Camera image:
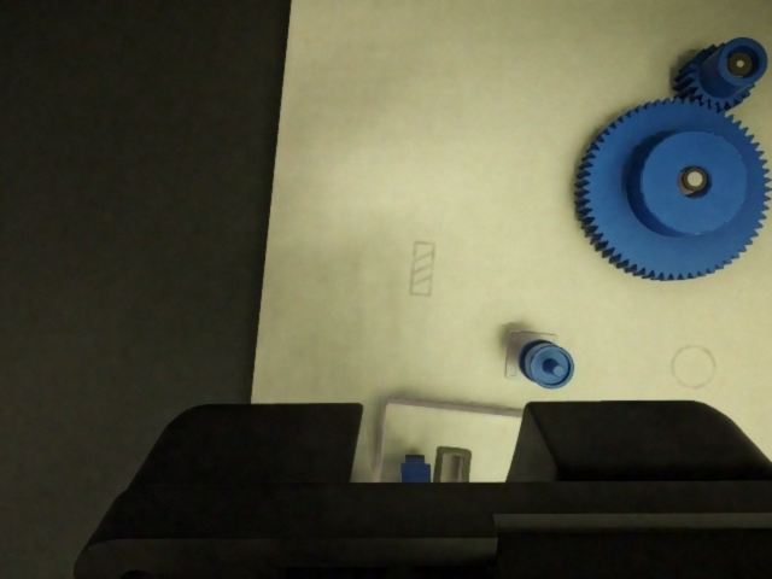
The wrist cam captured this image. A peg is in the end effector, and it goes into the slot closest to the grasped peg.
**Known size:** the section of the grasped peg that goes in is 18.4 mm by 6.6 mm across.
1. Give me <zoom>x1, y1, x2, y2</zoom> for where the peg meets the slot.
<zoom>340, 380, 510, 550</zoom>
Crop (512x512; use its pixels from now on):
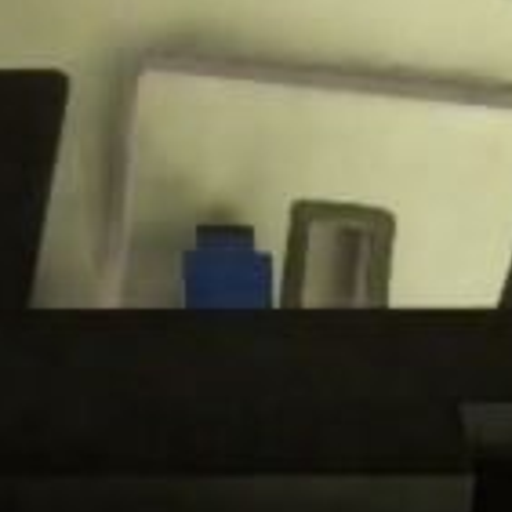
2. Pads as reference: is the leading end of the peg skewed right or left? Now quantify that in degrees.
Can't tell exactly from this view: probably between 48° left and 41° right. A closer look or another angle would help.
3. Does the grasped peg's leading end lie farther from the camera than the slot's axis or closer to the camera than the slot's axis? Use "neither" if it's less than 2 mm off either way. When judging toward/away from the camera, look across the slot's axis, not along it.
closer
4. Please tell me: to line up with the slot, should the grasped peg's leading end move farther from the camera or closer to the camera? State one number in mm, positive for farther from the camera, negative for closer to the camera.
3
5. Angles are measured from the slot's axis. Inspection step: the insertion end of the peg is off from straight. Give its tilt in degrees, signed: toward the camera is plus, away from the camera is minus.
6°
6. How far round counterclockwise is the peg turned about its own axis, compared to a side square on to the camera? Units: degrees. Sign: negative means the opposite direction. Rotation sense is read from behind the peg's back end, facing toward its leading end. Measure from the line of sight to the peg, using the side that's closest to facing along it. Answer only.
-4
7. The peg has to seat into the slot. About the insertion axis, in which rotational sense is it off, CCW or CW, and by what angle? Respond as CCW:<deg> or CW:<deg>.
CCW:5
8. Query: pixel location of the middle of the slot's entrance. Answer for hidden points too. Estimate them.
[333, 309]
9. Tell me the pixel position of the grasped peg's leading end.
[223, 302]
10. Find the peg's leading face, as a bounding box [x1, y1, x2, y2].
[193, 224, 253, 380]
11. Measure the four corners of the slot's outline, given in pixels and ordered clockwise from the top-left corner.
[309, 221], [374, 228], [358, 398], [292, 390]
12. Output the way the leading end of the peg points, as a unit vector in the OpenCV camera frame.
[0.03, -0.09, 1.00]
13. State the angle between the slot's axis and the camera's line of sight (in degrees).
21°
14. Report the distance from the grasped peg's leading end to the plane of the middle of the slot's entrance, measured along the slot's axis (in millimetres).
1 mm
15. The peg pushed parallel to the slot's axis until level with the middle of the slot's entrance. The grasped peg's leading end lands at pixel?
[223, 298]
